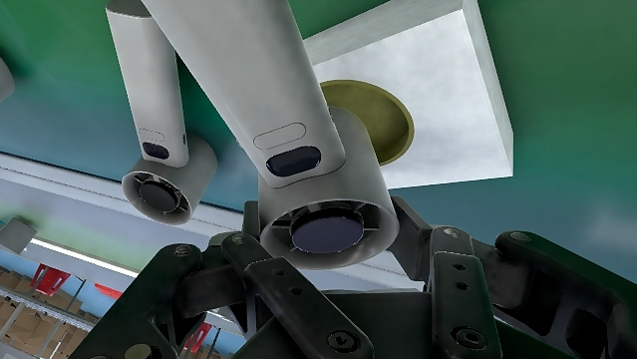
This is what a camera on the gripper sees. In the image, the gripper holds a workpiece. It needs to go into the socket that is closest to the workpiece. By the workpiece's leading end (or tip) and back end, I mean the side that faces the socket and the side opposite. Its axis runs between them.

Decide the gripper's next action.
Tilt the workpiece's back end 21° to the left and 7° further from the camera, pivoting on its leading end. Move the workpiece 14.4 mm to the right and 4.1 mm nearer to the camera. Then slide it straight in.
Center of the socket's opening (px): [348, 129]
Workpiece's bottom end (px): [312, 147]
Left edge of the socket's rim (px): [294, 113]
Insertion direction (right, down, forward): [0.34, -0.80, 0.49]
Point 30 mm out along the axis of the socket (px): [334, 175]
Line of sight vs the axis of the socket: 47°
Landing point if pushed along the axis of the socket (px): [319, 126]
